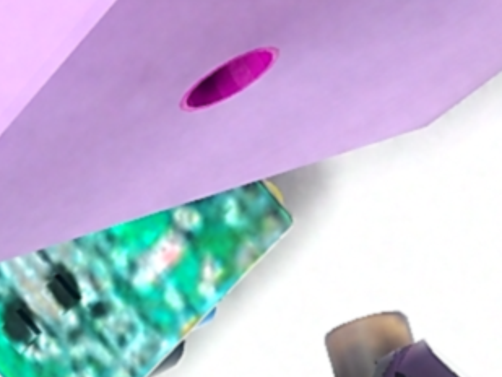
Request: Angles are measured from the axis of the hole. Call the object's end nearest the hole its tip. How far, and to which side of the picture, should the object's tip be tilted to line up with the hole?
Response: 13° to the left

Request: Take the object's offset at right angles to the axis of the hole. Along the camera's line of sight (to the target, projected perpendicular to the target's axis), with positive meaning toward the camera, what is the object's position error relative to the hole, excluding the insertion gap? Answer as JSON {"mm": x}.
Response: {"mm": -2.2}

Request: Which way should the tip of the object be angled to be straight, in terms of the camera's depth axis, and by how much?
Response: Toward the camera, 12°

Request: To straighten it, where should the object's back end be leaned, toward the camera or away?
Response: It should be leaned away from the camera.

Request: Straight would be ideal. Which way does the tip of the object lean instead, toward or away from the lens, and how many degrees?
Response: Away from the lens, 12°
